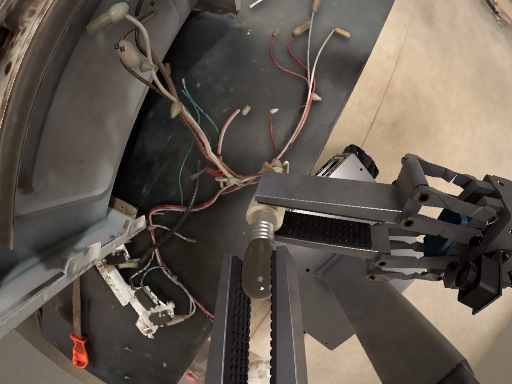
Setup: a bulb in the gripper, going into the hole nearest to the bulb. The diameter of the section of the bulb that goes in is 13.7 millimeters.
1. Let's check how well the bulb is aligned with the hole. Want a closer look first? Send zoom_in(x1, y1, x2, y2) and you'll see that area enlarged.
zoom_in(180, 180, 300, 300)
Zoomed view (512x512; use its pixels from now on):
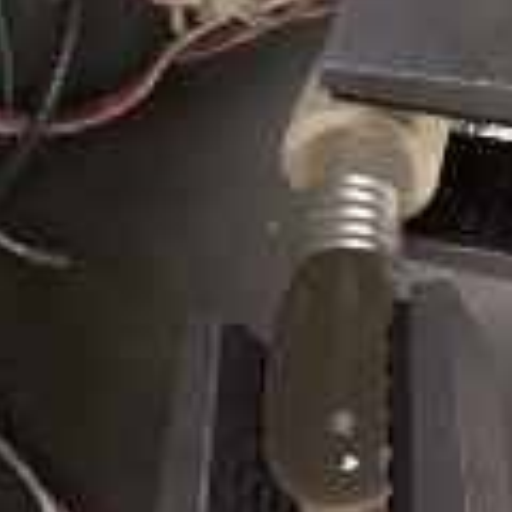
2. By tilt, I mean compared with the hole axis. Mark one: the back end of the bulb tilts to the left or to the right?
right
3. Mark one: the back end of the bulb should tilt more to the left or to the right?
left
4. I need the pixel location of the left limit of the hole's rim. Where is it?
(302, 154)
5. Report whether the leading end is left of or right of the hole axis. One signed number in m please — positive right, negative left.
-0.001
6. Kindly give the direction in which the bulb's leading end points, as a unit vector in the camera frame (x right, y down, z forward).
[0.05, -0.71, 0.70]
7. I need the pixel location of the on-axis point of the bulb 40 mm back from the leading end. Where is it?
(339, 459)
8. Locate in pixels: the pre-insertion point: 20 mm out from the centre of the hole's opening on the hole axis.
(321, 284)
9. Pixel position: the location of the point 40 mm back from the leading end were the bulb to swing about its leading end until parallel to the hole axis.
(267, 429)
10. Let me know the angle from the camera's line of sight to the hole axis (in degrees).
46°
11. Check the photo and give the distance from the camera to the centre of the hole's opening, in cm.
13.9 cm
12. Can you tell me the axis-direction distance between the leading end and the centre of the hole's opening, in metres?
0.002 m
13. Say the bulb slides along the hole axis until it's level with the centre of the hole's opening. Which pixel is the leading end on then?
(354, 161)
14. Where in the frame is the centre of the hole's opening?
(357, 171)
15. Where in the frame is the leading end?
(350, 173)
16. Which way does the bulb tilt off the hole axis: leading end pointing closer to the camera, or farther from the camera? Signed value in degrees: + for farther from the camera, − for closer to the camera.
-5
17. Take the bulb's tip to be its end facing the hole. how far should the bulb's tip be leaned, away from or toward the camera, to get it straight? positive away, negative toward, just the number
+5°
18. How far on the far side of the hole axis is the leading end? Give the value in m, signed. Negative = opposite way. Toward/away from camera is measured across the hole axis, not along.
-0.002
